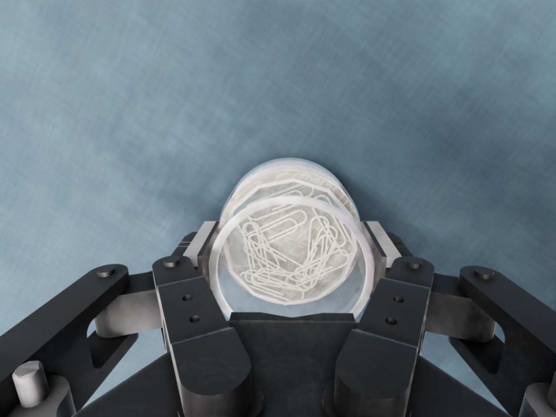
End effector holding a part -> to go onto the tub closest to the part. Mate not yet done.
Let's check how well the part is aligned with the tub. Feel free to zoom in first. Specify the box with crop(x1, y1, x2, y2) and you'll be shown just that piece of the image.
crop(150, 140, 420, 410)
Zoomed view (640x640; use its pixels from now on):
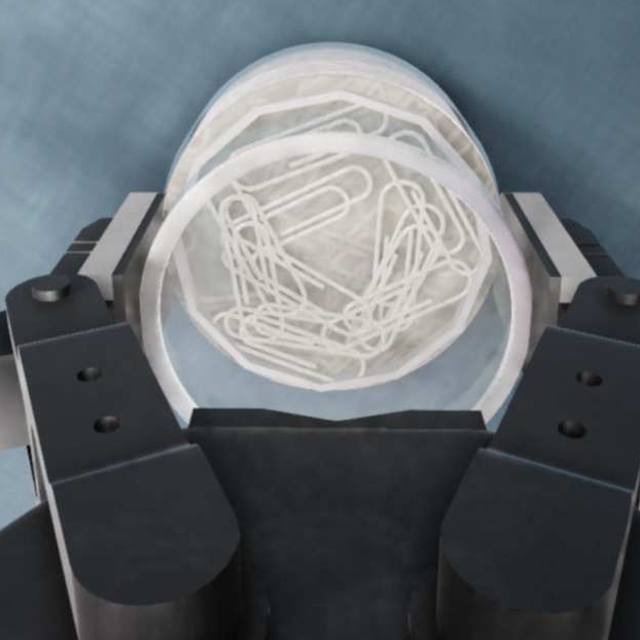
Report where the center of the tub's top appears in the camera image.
(330, 249)
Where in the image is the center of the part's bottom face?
(334, 287)
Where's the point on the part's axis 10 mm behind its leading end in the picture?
(334, 316)
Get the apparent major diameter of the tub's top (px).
322 px
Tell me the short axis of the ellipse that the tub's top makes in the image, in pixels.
295 px
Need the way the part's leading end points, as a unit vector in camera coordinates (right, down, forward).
[0.03, -0.31, 0.95]
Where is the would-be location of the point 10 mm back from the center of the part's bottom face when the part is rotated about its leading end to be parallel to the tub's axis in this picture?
(334, 314)
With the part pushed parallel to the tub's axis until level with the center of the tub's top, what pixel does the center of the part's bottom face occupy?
(334, 282)
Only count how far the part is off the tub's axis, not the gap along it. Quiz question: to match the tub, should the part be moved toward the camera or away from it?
Toward it
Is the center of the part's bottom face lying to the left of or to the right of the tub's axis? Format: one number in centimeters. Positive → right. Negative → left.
0.04
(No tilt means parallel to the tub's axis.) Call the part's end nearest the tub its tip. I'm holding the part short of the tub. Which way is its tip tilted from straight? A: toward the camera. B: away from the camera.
A
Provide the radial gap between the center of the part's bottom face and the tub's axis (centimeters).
0.62 cm
